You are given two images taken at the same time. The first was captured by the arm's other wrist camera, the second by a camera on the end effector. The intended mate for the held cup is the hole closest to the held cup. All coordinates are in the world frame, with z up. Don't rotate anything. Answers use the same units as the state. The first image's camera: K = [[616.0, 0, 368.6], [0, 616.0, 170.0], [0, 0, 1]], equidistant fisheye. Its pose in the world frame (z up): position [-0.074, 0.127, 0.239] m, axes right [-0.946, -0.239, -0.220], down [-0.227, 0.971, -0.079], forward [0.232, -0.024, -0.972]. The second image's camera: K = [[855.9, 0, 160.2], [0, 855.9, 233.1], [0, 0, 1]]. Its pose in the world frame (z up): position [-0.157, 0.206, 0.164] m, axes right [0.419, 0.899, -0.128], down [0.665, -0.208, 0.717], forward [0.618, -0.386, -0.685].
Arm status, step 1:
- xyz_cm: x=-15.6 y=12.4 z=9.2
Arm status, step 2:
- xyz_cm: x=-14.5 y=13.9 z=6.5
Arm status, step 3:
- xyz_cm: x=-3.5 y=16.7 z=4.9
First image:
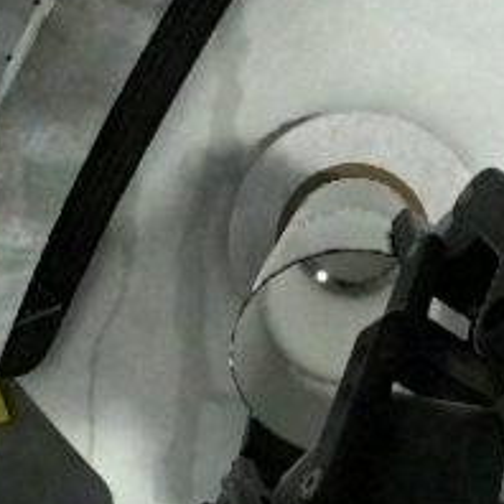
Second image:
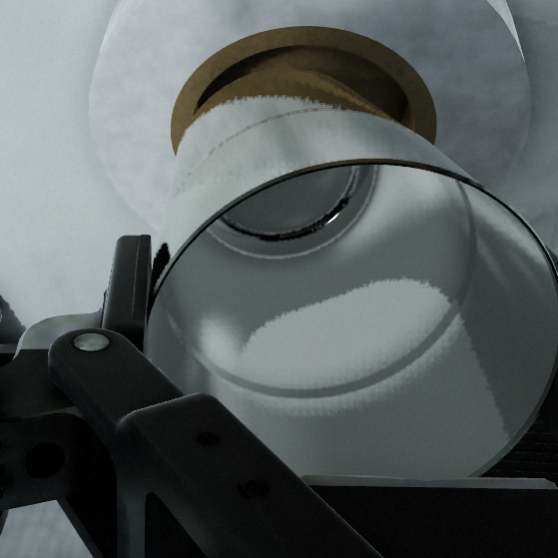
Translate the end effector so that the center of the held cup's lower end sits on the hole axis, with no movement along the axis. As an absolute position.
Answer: x=-3.1 y=17.2 z=4.9
